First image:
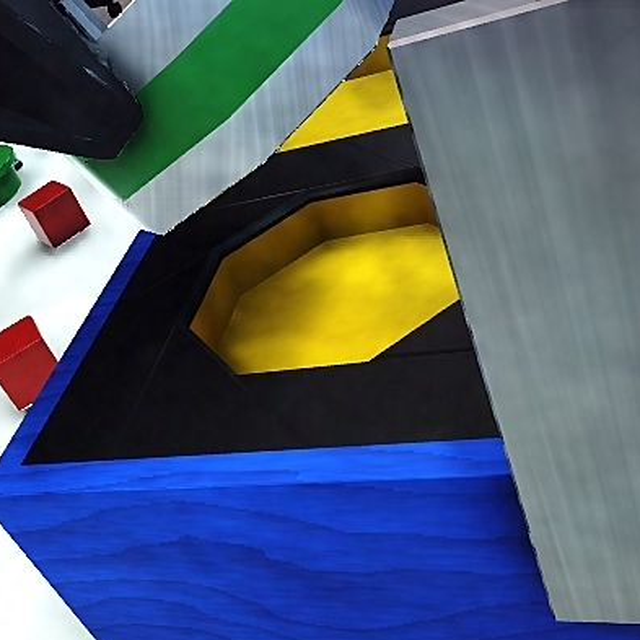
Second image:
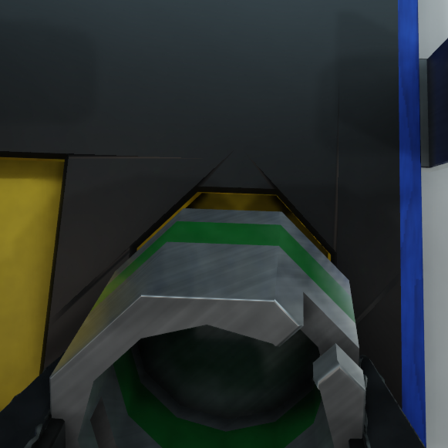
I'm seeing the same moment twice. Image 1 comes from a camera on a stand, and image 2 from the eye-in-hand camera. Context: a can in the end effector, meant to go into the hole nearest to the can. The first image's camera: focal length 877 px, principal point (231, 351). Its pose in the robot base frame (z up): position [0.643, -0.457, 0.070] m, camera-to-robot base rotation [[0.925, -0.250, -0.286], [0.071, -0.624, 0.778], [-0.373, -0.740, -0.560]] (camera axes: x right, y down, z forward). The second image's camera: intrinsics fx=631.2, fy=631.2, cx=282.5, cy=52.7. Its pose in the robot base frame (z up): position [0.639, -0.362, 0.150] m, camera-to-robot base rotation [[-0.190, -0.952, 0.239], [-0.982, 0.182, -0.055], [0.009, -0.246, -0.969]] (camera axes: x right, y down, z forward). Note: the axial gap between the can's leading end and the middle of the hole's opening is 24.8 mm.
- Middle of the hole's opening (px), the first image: (332, 260)
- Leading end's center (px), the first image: (260, 116)
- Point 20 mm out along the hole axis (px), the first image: (285, 139)
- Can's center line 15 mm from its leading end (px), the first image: (180, 24)
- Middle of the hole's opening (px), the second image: (229, 295)
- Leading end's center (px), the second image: (231, 320)
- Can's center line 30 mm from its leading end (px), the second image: (205, 445)
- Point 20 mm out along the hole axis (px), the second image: (222, 308)
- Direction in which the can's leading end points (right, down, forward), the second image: [0.03, -0.13, 0.99]
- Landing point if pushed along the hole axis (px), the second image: (239, 301)
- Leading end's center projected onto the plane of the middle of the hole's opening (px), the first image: (321, 270)
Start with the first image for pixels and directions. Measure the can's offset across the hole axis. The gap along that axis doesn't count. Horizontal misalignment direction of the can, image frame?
left
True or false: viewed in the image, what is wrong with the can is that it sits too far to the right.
False
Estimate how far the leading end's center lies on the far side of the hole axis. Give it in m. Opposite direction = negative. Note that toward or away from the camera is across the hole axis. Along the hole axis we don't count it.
-0.0014
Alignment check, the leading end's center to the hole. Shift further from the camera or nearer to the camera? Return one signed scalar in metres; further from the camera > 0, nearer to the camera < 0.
0.0014
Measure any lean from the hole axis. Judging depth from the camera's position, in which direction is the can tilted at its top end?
Away from the camera's position
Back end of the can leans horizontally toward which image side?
Left
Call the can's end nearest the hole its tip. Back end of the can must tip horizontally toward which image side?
Right
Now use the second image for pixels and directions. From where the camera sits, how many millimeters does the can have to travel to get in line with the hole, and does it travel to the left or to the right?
2.0 mm, to the left
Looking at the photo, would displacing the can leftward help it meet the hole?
Yes
